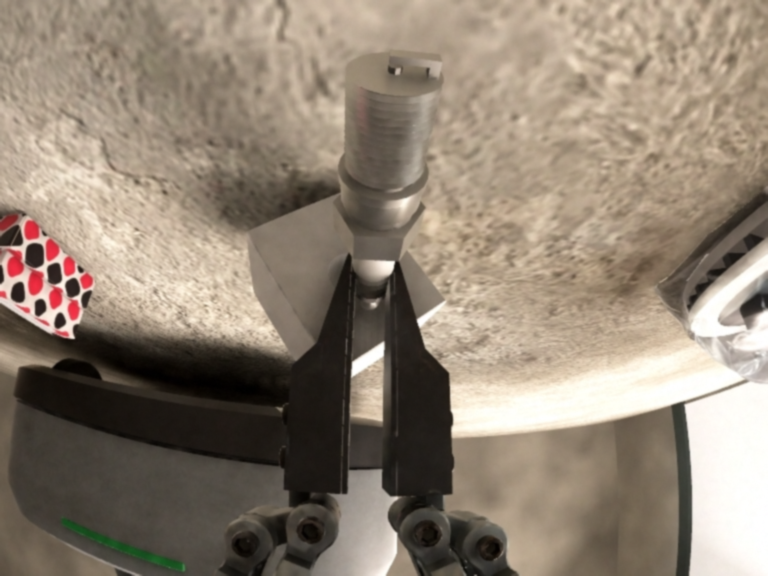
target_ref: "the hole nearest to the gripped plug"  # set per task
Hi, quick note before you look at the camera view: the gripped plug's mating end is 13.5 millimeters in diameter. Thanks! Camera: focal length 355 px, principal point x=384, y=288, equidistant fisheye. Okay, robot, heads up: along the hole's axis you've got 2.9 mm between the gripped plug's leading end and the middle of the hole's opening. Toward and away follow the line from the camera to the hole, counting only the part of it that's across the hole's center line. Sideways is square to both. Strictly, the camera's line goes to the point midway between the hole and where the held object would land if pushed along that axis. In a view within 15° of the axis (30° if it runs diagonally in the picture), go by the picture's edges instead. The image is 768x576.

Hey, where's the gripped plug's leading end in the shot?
x=369, y=301
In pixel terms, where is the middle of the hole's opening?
x=351, y=273
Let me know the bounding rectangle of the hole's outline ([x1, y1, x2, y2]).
[327, 253, 374, 294]
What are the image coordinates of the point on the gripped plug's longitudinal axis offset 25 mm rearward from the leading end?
x=373, y=256
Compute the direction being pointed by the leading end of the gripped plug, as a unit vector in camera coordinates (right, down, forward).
[-0.08, 0.47, 0.88]
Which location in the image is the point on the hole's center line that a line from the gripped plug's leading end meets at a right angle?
x=352, y=269
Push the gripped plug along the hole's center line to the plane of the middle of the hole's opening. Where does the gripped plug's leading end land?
x=366, y=305
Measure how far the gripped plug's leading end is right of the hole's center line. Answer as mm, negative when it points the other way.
8.8
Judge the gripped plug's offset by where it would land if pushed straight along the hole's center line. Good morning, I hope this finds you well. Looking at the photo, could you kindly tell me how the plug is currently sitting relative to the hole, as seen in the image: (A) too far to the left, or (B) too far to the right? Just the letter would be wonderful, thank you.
B
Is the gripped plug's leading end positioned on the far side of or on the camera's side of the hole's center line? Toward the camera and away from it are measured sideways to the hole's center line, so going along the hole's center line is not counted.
Camera's side
